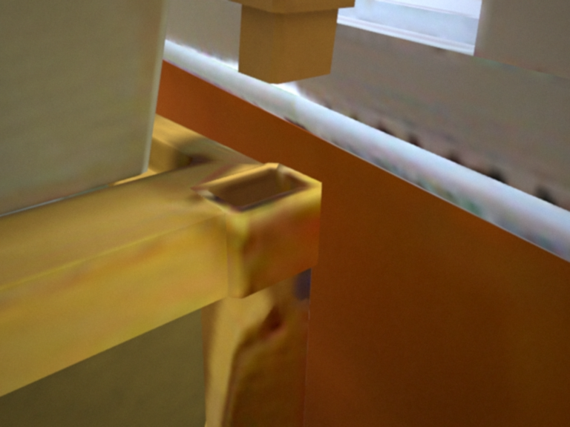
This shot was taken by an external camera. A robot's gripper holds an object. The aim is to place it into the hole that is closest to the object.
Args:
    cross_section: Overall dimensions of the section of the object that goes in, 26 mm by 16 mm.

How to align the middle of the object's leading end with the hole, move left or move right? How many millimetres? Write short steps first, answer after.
Bottom at (285, 72), hole at (256, 186)
Gap along the axis ≈ 33.9 mm
Pushed straight in, it lands at (283, 178)
Its miss has a component of 26.8 px right
Scale that way ≈ 3.18 px/mm
Offset = 26.8 / 3.18 = 8.4 mm
Answer: 8.4 mm left
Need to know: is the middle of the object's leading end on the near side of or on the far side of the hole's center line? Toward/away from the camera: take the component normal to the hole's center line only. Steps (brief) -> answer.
Bottom at (285, 72), hole at (256, 186)
Gap along the axis ≈ 33.9 mm
Pushed straight in, it lands at (283, 178)
Its miss has a component of 9.0 px to the far side
Scale that way ≈ 1.27 px/mm
Offset = 9.0 / 1.27 = 7.1 mm
Answer: Far side
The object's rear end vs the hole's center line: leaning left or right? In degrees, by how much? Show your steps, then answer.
Bottom at (285, 72)
10 mm back along its center line: (288, 37)
If it were straight, that would be at (285, 37)
The difference has a component of 2.5 px right
At about 3.48 px/mm, that's 2.5 / 3.48 = 0.7 mm
Its rear end leans asin(0.7 / 10) = 4° that way, so its bottom points left
Answer: 4° right
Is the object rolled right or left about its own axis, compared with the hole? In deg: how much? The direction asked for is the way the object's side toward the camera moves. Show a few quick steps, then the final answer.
Across its bottom, its midline runs from (266, 65) to (305, 78)
Matched to the hole, that would run from (268, 65) to (303, 79)
So it's rolled about 6° right
Answer: 6° right
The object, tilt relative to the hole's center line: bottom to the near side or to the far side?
Far side
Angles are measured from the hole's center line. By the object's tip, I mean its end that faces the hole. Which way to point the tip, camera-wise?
Toward the camera.
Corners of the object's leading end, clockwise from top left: (234, 70), (295, 60), (334, 73), (273, 85)
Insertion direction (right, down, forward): [-0.02, 0.89, 0.45]
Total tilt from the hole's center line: 5°
